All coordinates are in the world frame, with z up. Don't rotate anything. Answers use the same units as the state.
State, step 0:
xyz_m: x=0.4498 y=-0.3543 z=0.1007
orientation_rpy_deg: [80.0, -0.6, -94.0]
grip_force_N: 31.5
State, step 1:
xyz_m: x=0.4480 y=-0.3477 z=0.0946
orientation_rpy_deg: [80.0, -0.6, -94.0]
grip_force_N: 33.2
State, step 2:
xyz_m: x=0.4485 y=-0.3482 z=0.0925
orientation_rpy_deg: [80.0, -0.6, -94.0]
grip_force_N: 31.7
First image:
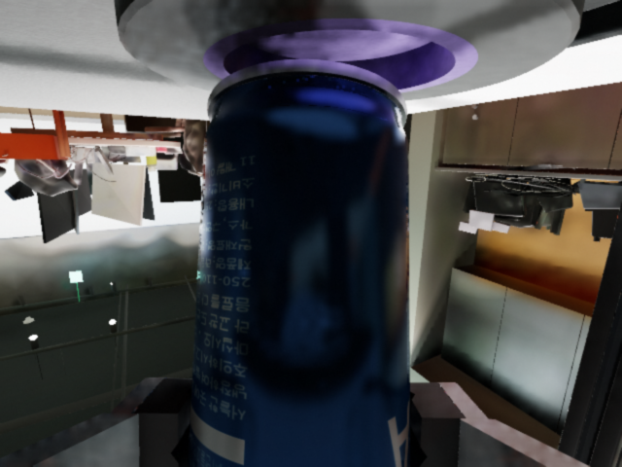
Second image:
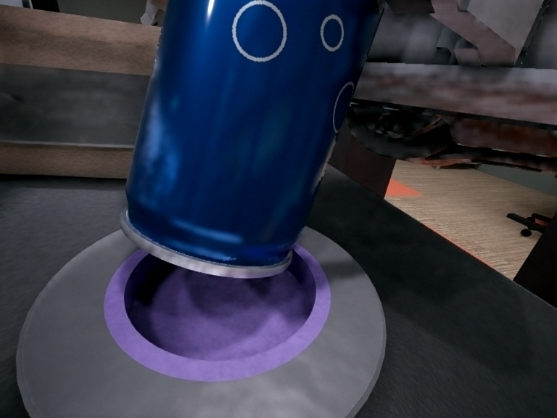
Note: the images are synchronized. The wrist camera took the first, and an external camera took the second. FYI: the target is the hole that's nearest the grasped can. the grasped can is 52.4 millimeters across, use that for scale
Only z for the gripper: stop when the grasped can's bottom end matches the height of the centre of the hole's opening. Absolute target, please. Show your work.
Now at x=0.4485 y=-0.3482 z=0.0925
Move by x=0.0000 y=0.0000 z=-0.0113
x: 0.4485 + 0.0000 = 0.4485
y: -0.3482 + 0.0000 = -0.3482
z: 0.0925 - 0.0113 = 0.0812
Answer: x=0.4485 y=-0.3482 z=0.0812
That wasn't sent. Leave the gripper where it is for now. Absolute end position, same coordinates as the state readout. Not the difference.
x=0.4485 y=-0.3482 z=0.0925
